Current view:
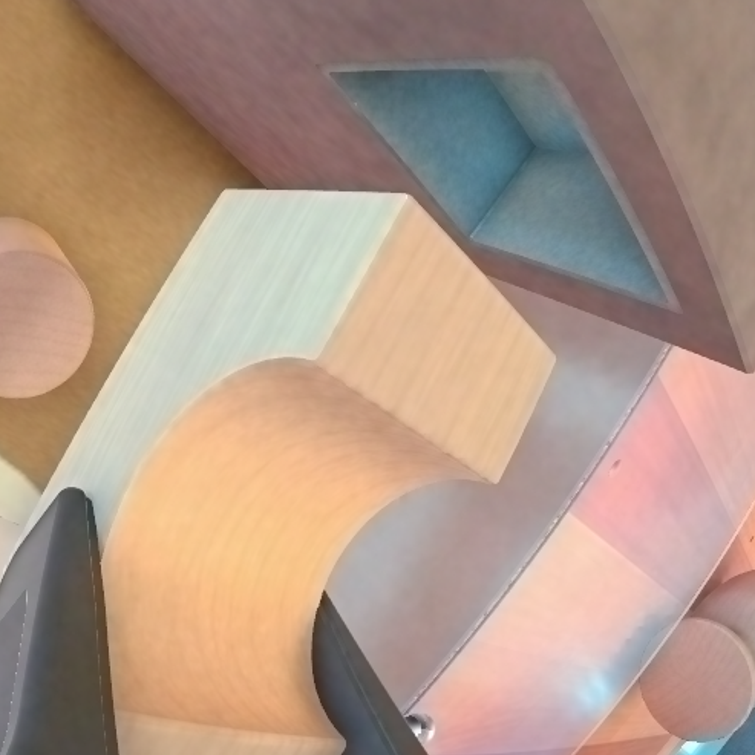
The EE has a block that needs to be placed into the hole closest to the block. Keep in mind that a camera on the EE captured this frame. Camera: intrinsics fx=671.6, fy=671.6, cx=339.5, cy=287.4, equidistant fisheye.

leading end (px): [386, 268]
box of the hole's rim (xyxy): [326, 70, 670, 304]
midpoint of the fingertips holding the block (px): [183, 578]
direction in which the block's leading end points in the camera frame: [0.48, -0.84, 0.24]
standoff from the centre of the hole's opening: 0.015 m
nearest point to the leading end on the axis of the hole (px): [415, 284]
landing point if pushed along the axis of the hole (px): [464, 167]
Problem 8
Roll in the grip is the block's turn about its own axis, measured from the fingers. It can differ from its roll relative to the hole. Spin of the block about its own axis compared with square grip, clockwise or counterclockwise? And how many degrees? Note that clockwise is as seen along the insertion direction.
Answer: clockwise, 5°
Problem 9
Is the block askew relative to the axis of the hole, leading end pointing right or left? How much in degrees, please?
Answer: left, 9°
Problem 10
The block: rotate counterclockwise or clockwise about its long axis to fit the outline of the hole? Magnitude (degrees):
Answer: counterclockwise, 2°
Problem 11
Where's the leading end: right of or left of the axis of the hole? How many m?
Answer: left, 0.003 m
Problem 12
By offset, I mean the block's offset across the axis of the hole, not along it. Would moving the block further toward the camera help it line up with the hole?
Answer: Yes
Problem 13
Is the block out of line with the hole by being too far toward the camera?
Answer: No
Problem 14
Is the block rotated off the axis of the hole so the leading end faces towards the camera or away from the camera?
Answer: away
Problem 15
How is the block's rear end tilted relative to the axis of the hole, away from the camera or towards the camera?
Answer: towards
